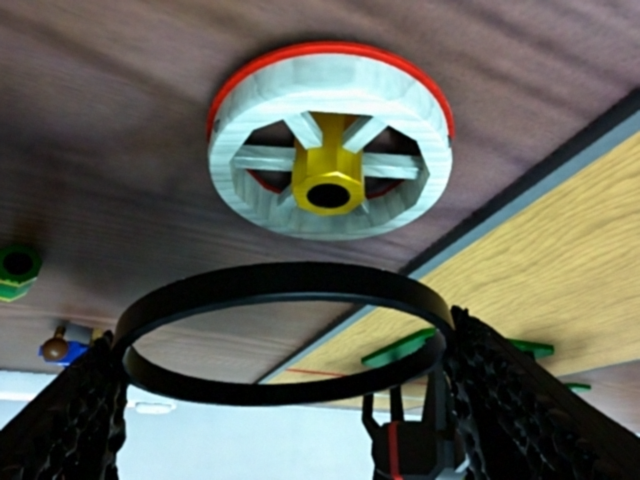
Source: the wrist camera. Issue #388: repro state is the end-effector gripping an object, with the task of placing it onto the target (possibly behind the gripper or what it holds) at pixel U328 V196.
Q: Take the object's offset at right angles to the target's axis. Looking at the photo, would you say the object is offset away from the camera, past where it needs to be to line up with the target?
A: Yes
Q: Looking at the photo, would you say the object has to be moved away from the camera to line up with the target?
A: No
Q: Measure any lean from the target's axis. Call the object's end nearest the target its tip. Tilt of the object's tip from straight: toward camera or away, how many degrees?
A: Away, 5°
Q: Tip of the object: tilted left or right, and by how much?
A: Left by 5°
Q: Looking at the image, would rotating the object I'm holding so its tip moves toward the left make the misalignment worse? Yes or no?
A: Yes
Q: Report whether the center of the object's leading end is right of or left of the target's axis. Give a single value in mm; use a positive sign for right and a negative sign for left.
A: -8.2
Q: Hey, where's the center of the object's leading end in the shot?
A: (289, 342)
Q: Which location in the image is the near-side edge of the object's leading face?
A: (282, 260)
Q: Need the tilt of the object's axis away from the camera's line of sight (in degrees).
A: 70
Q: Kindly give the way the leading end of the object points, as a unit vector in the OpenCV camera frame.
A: [-0.07, -0.83, 0.56]
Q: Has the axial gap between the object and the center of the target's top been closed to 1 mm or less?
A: No
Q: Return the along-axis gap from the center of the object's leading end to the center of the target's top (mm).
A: 39.8
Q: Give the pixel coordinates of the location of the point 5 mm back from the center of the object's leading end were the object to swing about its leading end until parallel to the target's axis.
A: (287, 364)
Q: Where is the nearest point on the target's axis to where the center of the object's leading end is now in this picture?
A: (325, 341)
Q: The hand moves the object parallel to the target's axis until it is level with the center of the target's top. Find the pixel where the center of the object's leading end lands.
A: (297, 198)
